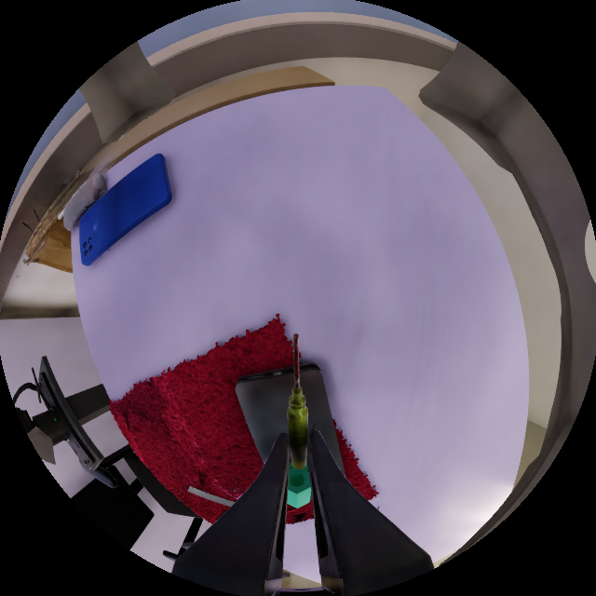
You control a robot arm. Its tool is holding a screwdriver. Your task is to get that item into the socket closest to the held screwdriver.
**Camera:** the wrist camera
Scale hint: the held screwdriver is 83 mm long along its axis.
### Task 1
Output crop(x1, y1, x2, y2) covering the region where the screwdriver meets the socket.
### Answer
crop(250, 400, 350, 500)
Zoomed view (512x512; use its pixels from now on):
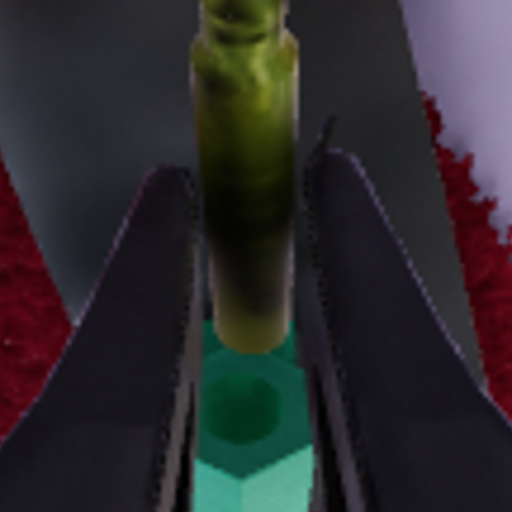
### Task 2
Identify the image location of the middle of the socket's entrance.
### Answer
(240, 409)
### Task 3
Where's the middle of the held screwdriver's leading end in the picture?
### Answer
(252, 327)
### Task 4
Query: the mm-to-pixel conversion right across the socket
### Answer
8.2
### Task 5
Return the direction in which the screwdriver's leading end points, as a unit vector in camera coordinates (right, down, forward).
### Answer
[0.02, 0.96, 0.27]
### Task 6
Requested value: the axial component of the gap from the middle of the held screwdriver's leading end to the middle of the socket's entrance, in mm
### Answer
21.6 mm
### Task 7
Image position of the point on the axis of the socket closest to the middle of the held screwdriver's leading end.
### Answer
(237, 344)
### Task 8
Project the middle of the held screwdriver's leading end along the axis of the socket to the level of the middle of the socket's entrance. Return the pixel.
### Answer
(253, 394)
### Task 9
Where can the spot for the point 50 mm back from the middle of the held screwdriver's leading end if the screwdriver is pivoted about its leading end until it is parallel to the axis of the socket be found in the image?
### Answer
(250, 57)
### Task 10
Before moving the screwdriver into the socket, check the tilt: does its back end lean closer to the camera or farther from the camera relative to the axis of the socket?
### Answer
farther
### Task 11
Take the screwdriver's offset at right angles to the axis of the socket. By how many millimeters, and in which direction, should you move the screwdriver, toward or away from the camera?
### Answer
2.2 mm toward the camera
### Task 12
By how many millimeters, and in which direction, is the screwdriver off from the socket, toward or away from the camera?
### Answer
2.2 mm away from the camera
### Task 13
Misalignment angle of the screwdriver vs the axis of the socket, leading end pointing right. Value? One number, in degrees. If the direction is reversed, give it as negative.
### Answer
+1
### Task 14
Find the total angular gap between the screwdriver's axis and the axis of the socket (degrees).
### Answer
4 degrees
